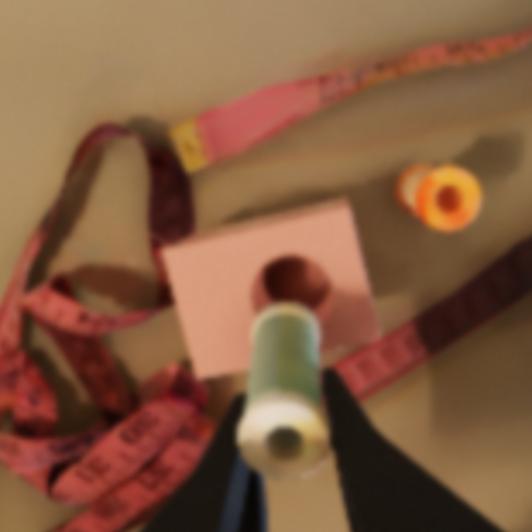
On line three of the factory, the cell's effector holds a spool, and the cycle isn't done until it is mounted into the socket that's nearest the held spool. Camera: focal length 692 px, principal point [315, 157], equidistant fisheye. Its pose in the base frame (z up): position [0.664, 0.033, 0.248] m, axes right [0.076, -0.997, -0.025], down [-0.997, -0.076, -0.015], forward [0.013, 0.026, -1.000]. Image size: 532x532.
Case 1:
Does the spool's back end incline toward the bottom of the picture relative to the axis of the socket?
yes

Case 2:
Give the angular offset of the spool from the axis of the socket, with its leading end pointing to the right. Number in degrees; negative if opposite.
-3

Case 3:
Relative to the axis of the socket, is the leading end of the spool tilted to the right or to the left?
left

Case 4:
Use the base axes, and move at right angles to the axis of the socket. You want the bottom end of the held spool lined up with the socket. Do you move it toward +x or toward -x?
+x

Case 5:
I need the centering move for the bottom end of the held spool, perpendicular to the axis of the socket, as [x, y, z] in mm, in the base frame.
[7.5, -0.3, 0.0]

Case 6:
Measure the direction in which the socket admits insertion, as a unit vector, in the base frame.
[0.00, 0.00, -1.00]

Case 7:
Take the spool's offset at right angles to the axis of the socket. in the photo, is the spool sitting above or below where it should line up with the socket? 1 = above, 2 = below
2

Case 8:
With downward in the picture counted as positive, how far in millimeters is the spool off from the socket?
+7.5 mm
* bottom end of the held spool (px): [285, 332]
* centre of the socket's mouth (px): [291, 296]
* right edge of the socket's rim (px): [333, 296]
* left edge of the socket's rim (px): [250, 295]
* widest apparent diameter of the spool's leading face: 68 px
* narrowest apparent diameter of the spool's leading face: 62 px
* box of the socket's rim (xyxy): [251, 255, 333, 335]
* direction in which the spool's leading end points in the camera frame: [-0.03, -0.14, 0.99]

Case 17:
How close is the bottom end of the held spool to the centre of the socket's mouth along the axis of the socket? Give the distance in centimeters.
Can't tell exactly from nearly end-on: about 0.00 to 1.60 cm. A look from the side would help.
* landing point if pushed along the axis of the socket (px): [289, 321]
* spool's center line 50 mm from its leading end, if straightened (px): [268, 391]
